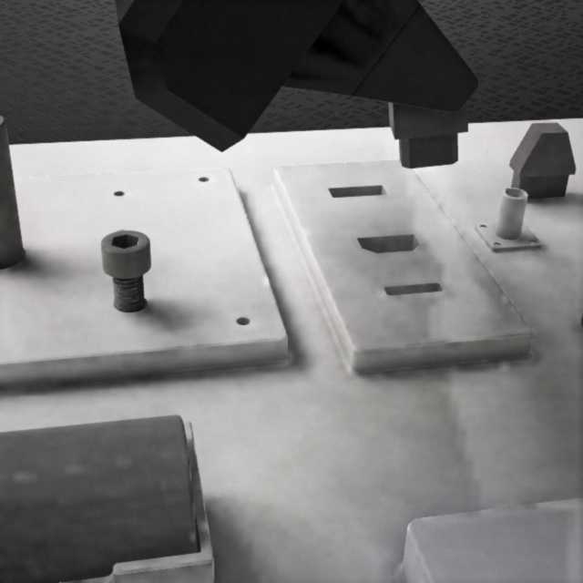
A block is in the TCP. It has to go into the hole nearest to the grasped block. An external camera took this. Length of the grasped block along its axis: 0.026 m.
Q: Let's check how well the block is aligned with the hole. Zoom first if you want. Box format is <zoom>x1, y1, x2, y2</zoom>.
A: <zoom>330, 60, 550, 280</zoom>
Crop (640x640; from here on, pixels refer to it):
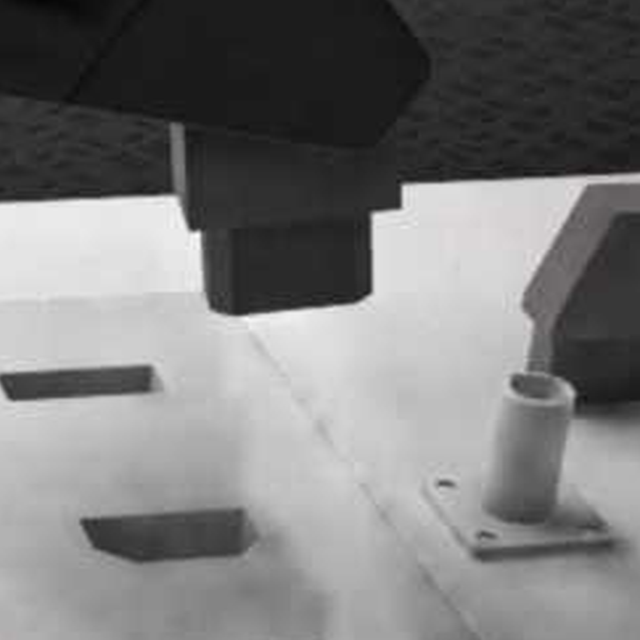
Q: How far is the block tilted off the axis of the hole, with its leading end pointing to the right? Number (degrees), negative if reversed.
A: 8
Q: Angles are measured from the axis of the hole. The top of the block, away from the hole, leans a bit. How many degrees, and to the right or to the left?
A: 8° to the left
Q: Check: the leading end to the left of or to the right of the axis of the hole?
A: Right
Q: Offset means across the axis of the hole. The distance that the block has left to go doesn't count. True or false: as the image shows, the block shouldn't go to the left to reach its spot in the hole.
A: False
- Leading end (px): (288, 294)
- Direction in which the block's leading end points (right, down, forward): [0.10, 0.85, 0.51]
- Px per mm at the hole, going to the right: 9.4
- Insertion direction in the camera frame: [-0.03, 0.85, 0.52]
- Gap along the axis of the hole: 28 mm
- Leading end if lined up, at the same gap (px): (198, 291)
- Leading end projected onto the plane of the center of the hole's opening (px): (260, 537)
